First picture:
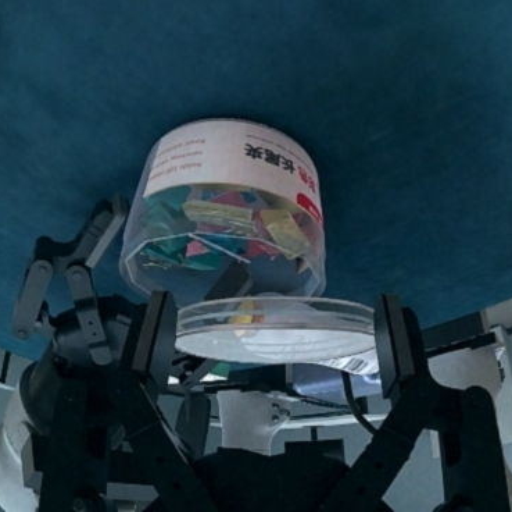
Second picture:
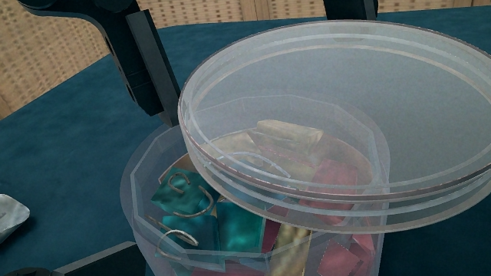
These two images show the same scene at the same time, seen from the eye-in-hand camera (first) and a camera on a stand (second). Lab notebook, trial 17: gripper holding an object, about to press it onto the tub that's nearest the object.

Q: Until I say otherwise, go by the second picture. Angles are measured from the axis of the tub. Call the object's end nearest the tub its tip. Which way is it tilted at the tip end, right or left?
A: left
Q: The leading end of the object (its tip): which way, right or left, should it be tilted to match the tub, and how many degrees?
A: Right, 3°
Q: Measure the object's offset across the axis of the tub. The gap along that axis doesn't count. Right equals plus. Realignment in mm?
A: -30 mm
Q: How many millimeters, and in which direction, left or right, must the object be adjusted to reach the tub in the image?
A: 30 mm, left
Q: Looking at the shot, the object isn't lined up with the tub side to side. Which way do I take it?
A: Left
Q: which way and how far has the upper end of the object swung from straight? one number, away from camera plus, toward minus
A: -4°
